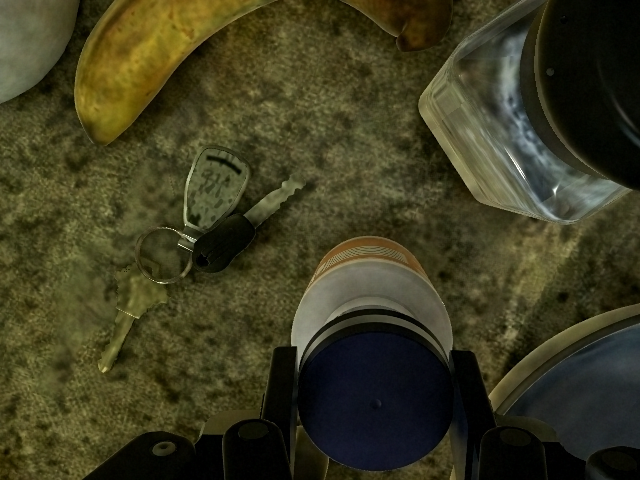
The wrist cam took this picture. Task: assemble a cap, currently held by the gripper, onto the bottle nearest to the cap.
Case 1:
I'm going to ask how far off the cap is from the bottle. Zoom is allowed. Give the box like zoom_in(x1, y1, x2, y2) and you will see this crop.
zoom_in(230, 240, 470, 480)
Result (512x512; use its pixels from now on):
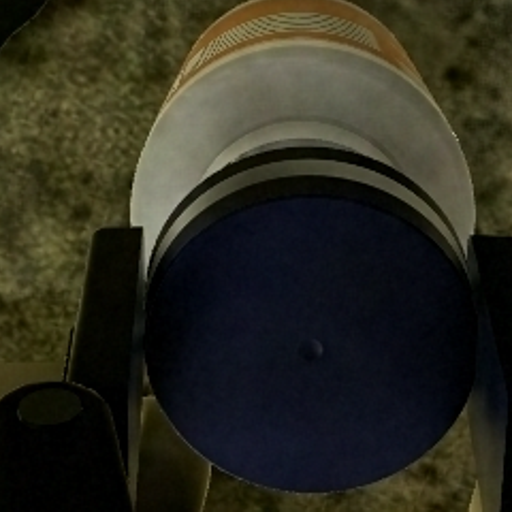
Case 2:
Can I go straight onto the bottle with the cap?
No. Swing the cap's tail end 10 degrees nearer to the camera, pivoting on its leading end. Shift the cap 2.4 mm nearer to the camera. Then push it straight on.
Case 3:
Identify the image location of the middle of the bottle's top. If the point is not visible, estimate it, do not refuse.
(303, 257)
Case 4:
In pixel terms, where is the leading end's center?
(306, 294)
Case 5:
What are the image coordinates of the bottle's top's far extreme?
(308, 376)
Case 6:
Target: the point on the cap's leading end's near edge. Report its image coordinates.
(300, 144)
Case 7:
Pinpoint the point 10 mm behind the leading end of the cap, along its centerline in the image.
(309, 335)
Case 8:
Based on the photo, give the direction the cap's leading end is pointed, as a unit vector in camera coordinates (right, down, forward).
[0.04, -0.28, 0.96]
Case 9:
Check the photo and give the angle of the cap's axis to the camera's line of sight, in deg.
28
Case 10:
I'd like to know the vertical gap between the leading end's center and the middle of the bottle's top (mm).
8.1
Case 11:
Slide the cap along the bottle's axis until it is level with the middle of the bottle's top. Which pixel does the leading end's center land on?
(305, 275)
